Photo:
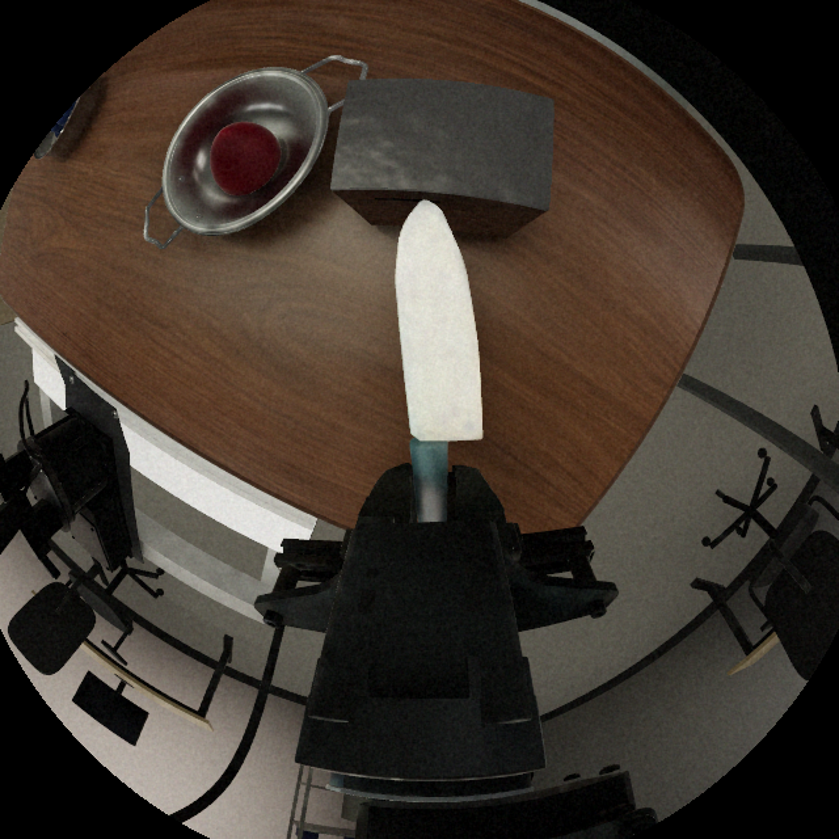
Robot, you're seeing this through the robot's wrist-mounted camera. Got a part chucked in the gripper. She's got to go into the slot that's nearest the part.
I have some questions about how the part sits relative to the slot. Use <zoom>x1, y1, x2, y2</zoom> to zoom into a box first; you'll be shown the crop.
<zoom>220, 140, 550, 470</zoom>
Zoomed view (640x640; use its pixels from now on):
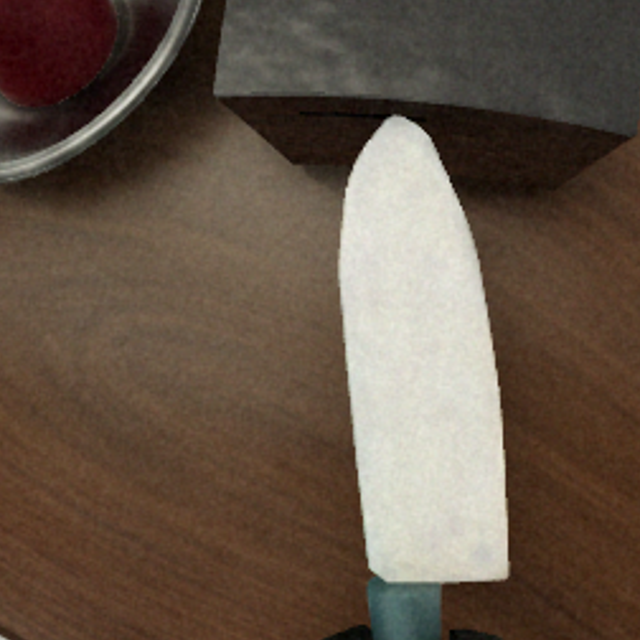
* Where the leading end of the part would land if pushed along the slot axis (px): (398, 104)
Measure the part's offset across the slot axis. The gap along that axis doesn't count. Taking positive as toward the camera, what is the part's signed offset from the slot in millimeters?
+9.9 mm
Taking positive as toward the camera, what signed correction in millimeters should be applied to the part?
-9.9 mm
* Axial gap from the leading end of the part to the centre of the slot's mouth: 2.2 mm
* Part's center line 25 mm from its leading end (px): (406, 257)
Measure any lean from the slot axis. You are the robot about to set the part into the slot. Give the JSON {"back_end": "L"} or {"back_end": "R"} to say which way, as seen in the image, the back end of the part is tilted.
{"back_end": "R"}
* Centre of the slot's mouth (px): (362, 115)
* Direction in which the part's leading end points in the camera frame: [-0.07, -0.92, -0.38]
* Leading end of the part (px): (397, 116)
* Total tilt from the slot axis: 9 degrees
